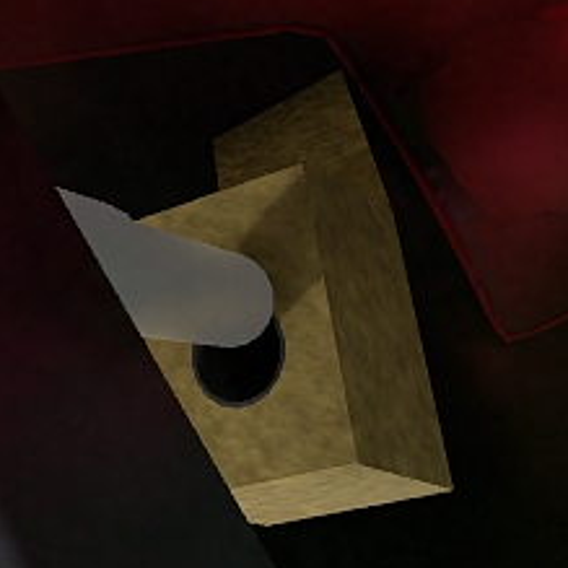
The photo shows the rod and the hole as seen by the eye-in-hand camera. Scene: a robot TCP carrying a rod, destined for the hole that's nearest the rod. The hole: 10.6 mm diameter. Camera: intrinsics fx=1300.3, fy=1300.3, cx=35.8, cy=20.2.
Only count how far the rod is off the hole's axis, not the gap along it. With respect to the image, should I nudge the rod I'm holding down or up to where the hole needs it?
down

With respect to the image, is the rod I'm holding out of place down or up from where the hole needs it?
up

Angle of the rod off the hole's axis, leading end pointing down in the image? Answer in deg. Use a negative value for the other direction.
-4

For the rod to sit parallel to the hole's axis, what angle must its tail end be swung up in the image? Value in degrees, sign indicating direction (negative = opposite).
+4

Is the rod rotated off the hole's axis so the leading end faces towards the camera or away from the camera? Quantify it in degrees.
15° away

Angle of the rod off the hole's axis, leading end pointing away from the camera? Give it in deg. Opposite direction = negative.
+15

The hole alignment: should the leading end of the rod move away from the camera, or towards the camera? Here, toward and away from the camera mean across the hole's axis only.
Towards

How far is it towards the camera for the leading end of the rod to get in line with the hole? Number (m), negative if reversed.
+0.002

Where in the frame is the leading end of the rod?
[231, 300]

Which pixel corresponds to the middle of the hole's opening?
[237, 352]

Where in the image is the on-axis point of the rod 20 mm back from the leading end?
[163, 286]

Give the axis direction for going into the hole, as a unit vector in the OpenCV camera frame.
[0.63, 0.36, 0.69]

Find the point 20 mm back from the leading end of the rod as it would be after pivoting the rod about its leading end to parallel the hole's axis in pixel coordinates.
[124, 257]

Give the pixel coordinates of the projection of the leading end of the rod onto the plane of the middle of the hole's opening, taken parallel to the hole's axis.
[237, 302]
